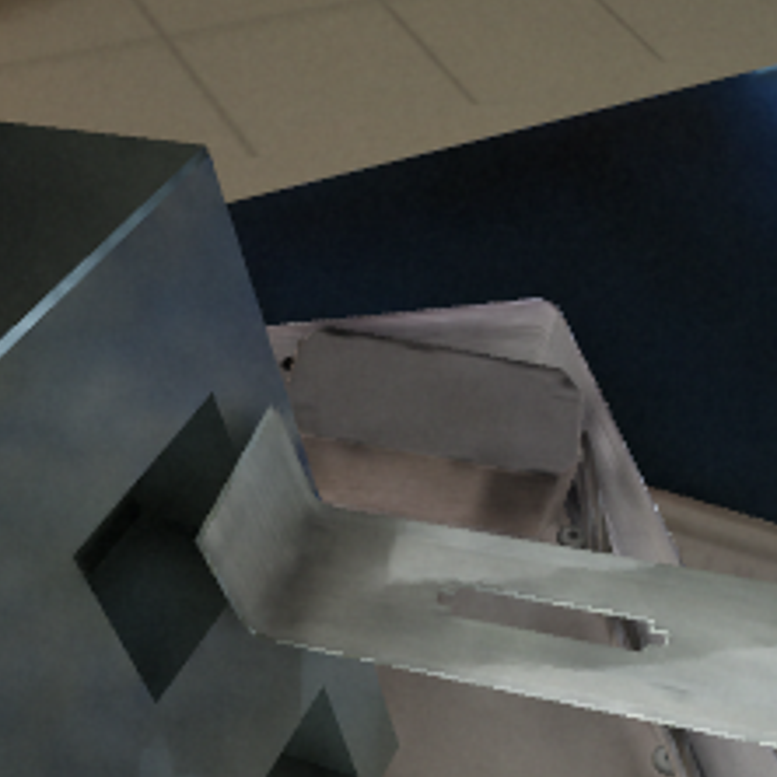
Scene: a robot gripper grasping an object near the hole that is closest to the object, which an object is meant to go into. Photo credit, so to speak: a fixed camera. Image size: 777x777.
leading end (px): [259, 522]
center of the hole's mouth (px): [183, 550]
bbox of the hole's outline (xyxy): [72, 391, 270, 704]
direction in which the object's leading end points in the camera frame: [-0.94, -0.18, 0.29]
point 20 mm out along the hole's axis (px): [349, 593]
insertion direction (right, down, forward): [-0.91, -0.23, 0.35]
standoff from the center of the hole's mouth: 0.26 cm
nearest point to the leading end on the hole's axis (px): [203, 555]
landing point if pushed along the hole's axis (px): [240, 517]
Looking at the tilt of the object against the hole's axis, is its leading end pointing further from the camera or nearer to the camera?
nearer
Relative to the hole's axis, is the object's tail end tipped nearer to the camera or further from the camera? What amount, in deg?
further, 3.7°
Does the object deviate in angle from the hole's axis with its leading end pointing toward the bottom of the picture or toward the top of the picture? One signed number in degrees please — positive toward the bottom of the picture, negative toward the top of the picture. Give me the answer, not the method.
+3.4
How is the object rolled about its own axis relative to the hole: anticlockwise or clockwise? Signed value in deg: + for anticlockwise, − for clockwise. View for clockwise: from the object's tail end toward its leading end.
+6.1
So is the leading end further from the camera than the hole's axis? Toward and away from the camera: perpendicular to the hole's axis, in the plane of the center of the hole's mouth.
yes
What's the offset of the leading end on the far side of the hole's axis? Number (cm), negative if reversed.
+0.87
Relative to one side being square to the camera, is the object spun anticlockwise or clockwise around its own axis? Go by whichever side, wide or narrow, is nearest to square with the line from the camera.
clockwise
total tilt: 5.0°
